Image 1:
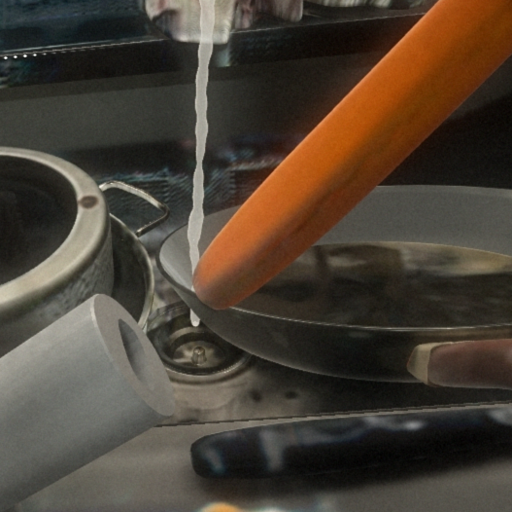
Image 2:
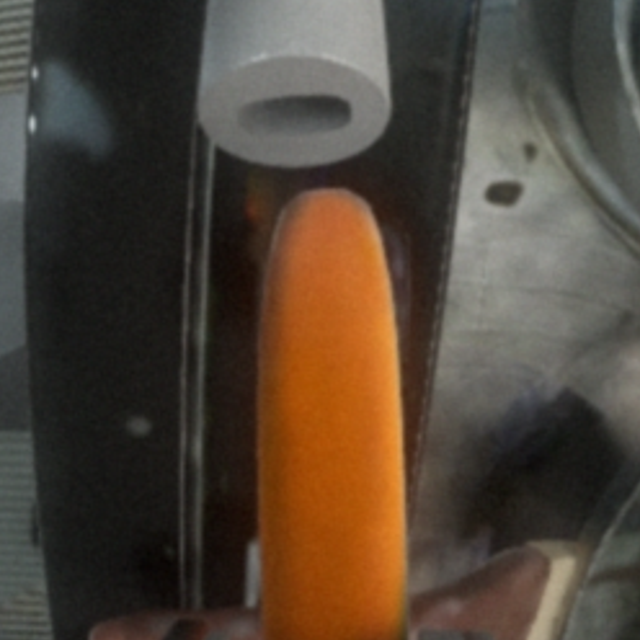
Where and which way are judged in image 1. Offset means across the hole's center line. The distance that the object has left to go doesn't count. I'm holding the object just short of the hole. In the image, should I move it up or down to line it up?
down

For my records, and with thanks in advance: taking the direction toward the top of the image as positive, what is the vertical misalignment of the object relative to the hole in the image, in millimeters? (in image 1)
+2.9 mm

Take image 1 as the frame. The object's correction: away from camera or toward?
Toward the camera.

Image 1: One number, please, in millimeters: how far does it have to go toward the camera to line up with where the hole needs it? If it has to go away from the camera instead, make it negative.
+3.7 mm

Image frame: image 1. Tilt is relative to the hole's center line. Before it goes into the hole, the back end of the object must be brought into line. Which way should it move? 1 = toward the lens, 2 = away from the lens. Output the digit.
2

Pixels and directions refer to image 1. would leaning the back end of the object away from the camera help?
yes

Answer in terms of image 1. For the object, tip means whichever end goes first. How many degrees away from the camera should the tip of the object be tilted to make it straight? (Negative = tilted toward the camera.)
-10°

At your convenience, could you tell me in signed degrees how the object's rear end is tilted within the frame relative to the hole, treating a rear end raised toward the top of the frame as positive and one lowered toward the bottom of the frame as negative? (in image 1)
+12°

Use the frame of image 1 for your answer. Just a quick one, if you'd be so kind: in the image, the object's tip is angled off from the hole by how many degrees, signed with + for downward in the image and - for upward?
+12°
